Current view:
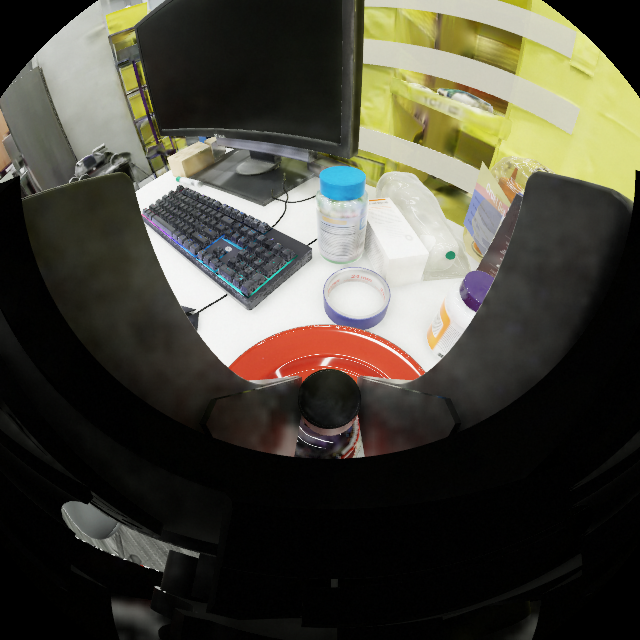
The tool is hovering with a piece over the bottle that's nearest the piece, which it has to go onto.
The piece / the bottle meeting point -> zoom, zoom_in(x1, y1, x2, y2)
zoom_in(260, 350, 370, 460)
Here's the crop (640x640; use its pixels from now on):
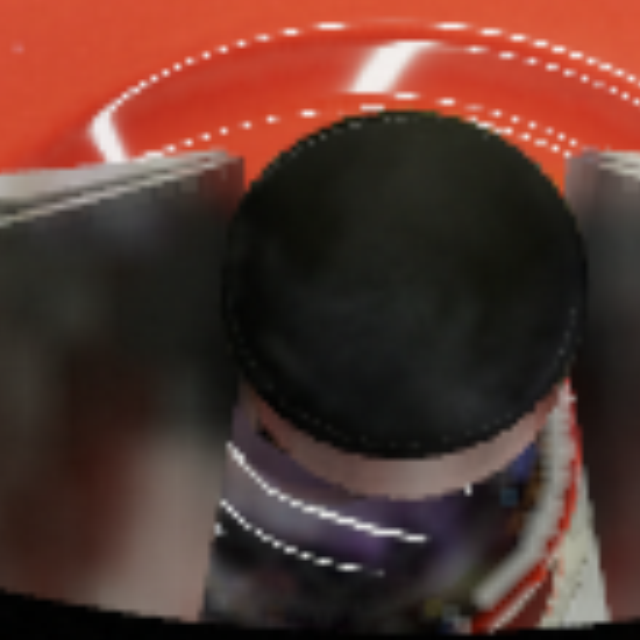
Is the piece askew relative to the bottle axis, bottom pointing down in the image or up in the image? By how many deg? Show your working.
Bottom at (404, 340)
20 mm back along its center line: (405, 274)
If it were straight, that would be at (404, 269)
The difference has a component of 4.2 px down in the image
At about 13.55 px/mm, that's 4.2 / 13.55 = 0.3 mm
Its top leans asin(0.3 / 20) = 1° that way, so its bottom points up in the image
Final answer: 1° up
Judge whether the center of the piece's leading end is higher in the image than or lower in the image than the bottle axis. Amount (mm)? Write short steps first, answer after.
Bottom at (404, 340), bottle at (320, 378)
Gap along the axis ≈ 26.0 mm
Pushed straight on, it lands at (404, 405)
Its miss has a component of 28.1 px down in the image
Scale that way ≈ 9.82 px/mm
Offset = 28.1 / 9.82 = 2.9 mm
Final answer: 2.9 mm lower
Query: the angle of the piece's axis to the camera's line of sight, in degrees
14
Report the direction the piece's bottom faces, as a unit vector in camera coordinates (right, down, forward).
[0.03, 0.54, 0.84]
